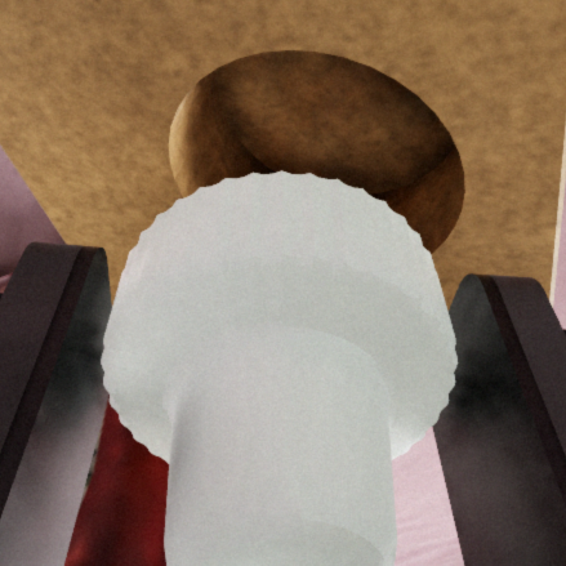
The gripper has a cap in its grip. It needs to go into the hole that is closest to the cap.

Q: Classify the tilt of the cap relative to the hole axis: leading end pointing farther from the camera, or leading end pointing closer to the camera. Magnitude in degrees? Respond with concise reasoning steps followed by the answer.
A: If it were straight, the cap would be seen about 55° from end-on
It's seen about 41° from end-on
Its tail end leans 55 - 41 = 14° closer to the camera, so its leading end points farther from the camera
Answer: farther, 14 degrees
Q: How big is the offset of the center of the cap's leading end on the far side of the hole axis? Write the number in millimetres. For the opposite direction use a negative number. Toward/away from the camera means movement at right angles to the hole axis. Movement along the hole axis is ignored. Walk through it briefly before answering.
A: Leading end at (280,305), hole at (310,185)
Gap along the axis ≈ 17.1 mm
Pushed straight in, it lands at (308,212)
Its miss has a component of 27.1 px farther from the camera
Scale that way ≈ 5.03 px/mm
Offset = 27.1 / 5.03 = 5.4 mm
Answer: 5.4
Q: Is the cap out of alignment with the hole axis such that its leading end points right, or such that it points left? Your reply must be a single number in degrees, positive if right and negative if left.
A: -11
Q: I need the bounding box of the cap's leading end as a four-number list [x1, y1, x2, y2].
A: [121, 168, 437, 408]
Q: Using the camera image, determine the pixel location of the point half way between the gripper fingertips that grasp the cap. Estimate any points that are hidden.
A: (282,351)
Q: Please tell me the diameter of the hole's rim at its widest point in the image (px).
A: 301 px
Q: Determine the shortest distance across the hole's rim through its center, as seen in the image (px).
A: 223 px
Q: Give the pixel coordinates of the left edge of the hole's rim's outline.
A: (168,141)
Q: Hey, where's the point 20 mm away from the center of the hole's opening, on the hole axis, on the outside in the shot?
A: (275,297)
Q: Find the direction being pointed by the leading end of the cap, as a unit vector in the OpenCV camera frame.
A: [-0.02, -0.57, 0.82]
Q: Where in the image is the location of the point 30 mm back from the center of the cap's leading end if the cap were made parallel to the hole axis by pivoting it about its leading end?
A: (204,554)
